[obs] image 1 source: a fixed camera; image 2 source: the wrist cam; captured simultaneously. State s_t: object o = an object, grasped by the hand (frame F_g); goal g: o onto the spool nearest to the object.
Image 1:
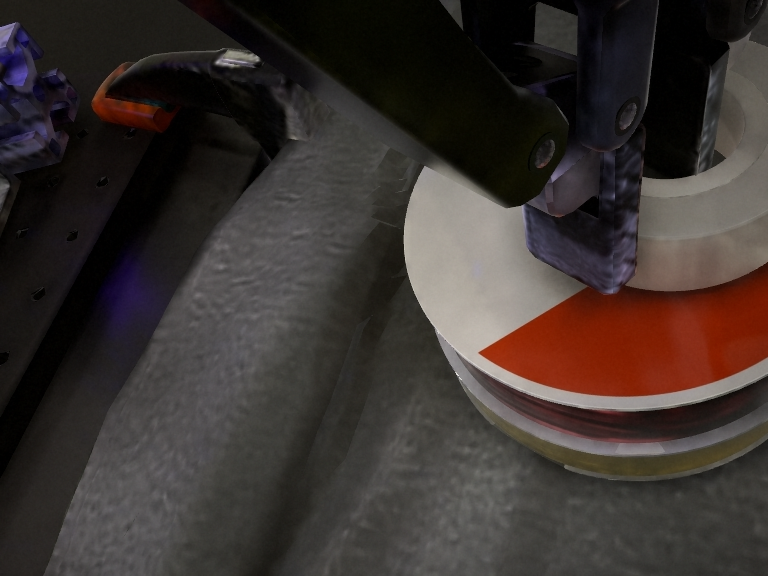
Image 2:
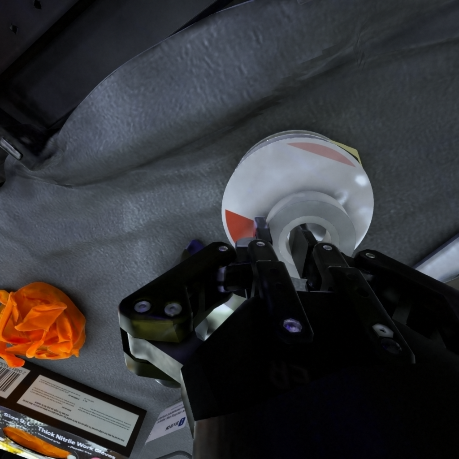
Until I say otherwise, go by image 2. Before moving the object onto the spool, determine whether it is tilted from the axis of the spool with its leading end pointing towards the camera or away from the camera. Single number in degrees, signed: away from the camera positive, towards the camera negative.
+1
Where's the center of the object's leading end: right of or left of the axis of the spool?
right
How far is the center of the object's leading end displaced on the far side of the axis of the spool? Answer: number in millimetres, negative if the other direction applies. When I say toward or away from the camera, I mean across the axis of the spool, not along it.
+10.8
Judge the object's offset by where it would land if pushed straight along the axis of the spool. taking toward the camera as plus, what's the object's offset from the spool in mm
-10.8 mm
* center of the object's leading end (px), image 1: [669, 186]
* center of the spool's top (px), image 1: [612, 204]
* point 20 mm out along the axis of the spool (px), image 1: [609, 143]
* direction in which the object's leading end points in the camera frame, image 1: [0.31, 0.52, 0.80]
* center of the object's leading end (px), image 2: [305, 229]
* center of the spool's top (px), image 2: [293, 215]
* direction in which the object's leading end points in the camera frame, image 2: [0.17, -0.43, 0.89]
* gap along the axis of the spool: 2.8 mm
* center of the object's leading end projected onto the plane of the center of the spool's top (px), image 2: [305, 227]
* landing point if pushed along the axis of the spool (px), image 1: [668, 194]
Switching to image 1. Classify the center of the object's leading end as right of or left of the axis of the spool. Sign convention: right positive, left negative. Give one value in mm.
+11.9
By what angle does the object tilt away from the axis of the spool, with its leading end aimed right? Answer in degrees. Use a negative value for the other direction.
+1
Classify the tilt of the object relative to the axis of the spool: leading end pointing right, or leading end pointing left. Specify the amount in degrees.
right, 1°
